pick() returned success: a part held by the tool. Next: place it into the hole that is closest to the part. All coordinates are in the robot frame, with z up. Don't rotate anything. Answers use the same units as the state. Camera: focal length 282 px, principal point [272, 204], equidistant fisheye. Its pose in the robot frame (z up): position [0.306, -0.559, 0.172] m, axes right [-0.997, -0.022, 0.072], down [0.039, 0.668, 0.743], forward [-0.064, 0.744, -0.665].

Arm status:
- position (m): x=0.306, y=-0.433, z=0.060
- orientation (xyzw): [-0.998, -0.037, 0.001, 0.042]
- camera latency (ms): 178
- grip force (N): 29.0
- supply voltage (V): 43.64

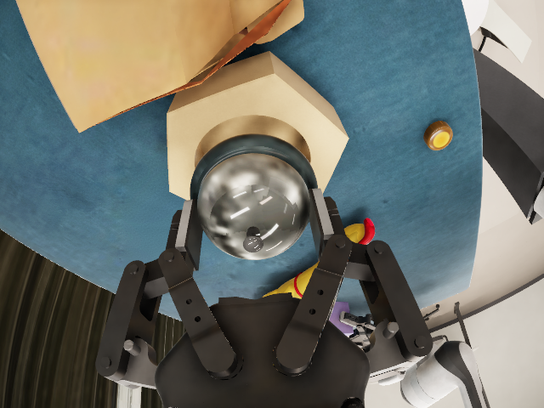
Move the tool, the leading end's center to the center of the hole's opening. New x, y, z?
x=0.306, y=-0.433, z=0.031
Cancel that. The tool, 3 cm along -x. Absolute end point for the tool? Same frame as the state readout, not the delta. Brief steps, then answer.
Now at x=0.306, y=-0.433, z=0.060
Move by x=-0.030, y=0.000, z=0.000
x: 0.306 - 0.030 = 0.276
y: -0.433 + 0.000 = -0.433
z: 0.060 + 0.000 = 0.060
Answer: x=0.276, y=-0.433, z=0.060
